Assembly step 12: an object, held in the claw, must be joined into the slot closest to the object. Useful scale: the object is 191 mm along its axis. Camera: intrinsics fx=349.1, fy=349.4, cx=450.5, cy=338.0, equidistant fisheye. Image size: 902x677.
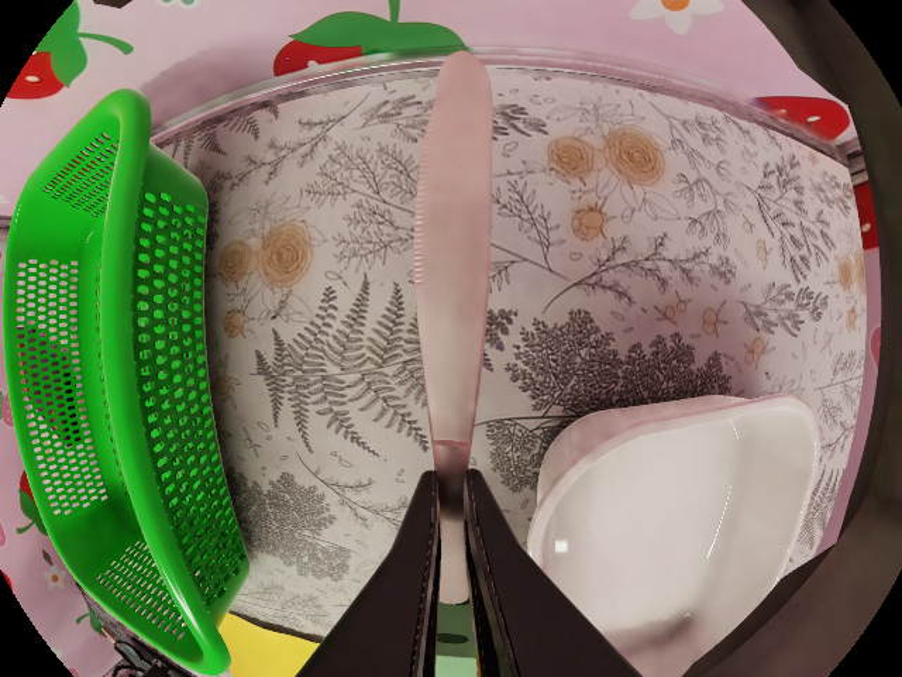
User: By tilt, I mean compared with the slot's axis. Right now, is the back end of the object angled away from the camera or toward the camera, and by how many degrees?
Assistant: Toward the camera, 17 degrees

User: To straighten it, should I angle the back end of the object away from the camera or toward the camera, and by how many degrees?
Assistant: Away from the camera, 17 degrees

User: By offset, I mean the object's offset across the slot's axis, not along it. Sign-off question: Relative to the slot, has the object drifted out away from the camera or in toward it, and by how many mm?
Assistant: Out away from the camera, 5.0 mm

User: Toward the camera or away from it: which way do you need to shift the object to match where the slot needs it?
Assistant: Toward

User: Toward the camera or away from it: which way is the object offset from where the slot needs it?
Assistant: Away
